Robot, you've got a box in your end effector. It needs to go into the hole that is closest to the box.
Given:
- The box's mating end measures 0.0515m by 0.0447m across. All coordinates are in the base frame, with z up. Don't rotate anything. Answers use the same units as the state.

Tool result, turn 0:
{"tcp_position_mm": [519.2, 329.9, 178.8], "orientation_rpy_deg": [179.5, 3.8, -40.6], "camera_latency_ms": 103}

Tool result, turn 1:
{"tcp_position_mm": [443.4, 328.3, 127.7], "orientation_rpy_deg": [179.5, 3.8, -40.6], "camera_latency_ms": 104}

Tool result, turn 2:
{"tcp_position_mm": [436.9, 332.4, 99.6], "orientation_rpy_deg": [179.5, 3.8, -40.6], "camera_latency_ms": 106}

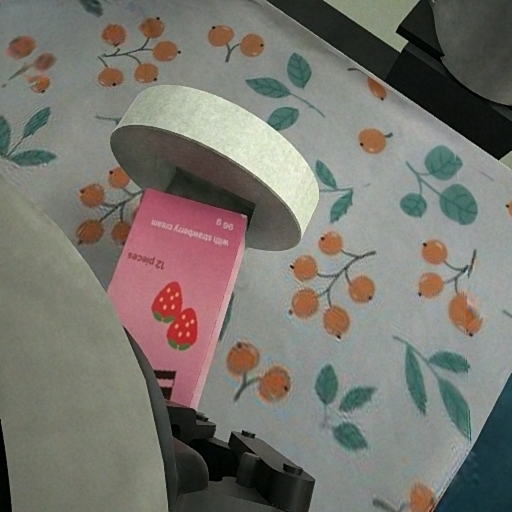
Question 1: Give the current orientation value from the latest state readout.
[179.5, 3.8, -40.6]
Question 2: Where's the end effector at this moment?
[436.9, 332.4, 99.6]
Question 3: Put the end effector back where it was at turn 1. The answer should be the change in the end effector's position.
[6.5, -4.1, 28.1]
